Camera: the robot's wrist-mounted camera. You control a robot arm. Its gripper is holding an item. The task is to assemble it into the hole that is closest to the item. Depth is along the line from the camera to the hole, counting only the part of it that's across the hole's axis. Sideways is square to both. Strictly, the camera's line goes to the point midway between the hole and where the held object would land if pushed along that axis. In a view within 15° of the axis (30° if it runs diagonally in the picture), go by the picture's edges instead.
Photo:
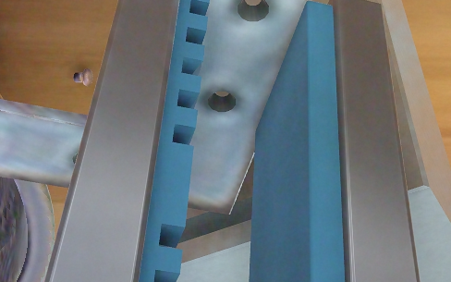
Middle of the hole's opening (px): (232,214)
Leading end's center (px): (230,210)
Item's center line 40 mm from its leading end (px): (52,20)
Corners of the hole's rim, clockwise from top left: (120,242), (359,159), (363,182), (116,264)
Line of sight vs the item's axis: 48°
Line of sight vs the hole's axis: 45°
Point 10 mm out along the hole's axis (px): (197,176)
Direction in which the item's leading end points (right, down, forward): [0.50, 0.66, 0.56]
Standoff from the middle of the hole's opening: 1.1 mm
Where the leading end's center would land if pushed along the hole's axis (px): (233,214)
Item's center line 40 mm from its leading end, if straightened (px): (57,23)
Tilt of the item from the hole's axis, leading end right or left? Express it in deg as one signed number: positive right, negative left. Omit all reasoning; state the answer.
0
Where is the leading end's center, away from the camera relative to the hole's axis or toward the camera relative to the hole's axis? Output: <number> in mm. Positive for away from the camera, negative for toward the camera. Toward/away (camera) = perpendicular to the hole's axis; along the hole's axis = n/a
-0.2
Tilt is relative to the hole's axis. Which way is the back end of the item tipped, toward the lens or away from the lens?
Away from the lens
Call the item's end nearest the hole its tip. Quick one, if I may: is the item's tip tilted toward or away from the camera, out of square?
Toward
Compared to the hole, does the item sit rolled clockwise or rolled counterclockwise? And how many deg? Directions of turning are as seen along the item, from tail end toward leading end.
Counterclockwise, 1°
